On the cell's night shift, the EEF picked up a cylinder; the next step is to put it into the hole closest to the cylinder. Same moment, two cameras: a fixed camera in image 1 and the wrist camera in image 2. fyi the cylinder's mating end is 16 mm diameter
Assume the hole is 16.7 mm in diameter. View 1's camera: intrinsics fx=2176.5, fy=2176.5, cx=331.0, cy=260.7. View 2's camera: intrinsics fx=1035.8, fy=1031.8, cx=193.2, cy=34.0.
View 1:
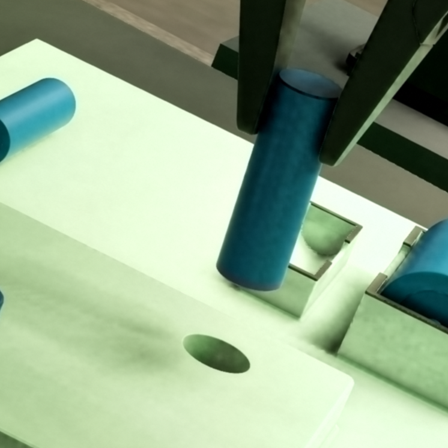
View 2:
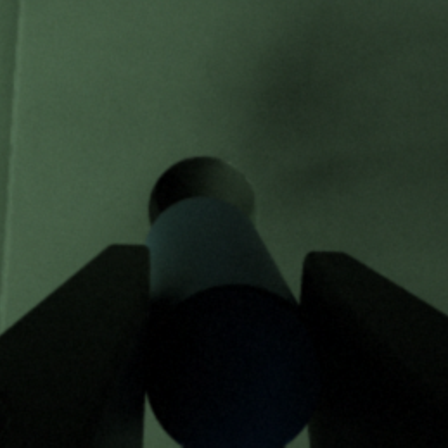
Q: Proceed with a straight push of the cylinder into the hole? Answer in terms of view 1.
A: Not yet. Swing the cylinder's back end 4.8 deg to the right and 2.3 deg further from the camera, pivoting on its leading end. Move the cylinder 2 mm nearer to the camera. Then guide it straight in.
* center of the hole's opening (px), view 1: [216, 353]
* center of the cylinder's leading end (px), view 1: [248, 275]
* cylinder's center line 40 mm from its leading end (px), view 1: [299, 121]
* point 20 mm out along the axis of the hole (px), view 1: [247, 280]
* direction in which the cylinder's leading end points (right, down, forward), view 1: [-0.30, 0.87, 0.39]
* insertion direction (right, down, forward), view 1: [-0.38, 0.86, 0.35]
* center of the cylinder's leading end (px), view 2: [202, 254]
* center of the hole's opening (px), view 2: [203, 210]
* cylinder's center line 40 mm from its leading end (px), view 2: [226, 341]
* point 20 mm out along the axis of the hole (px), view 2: [199, 241]
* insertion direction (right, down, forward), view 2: [0.03, -0.05, 1.00]
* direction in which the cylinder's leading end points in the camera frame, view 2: [-0.05, 0.00, 1.00]
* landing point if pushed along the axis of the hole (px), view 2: [205, 220]
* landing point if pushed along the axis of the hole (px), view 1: [216, 350]

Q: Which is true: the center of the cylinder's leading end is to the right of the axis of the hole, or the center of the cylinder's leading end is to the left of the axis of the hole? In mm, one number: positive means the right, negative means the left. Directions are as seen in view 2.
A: 0

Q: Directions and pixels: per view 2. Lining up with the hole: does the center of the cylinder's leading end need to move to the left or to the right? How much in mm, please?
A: 0 mm

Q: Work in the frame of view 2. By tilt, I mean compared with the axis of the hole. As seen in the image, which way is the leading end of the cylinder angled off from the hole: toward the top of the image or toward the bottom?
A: bottom

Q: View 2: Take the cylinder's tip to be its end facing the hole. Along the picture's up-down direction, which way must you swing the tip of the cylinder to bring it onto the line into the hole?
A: Upward
